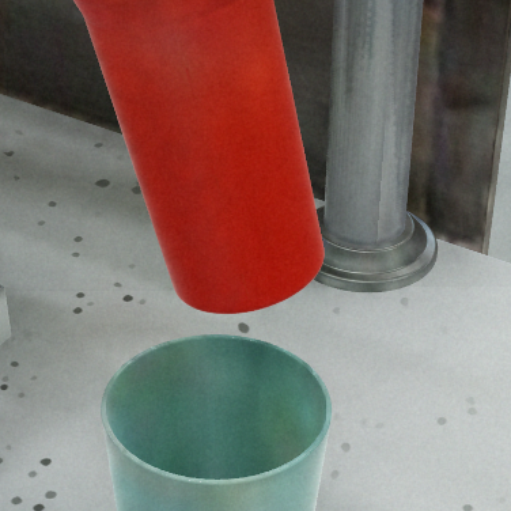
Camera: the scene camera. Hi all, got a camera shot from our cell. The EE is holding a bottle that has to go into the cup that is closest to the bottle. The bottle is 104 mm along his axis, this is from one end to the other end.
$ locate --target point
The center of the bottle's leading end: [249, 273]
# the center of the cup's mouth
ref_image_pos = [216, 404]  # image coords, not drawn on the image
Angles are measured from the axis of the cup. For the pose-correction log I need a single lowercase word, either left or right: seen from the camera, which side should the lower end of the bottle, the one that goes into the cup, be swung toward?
left
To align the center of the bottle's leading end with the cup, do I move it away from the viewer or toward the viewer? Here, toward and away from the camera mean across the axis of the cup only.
Toward
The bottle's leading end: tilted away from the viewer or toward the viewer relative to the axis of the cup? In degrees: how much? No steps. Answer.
3° toward
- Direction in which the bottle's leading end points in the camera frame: [0.24, 0.81, 0.54]
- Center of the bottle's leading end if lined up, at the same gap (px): [217, 292]
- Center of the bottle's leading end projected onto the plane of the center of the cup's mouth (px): [247, 384]
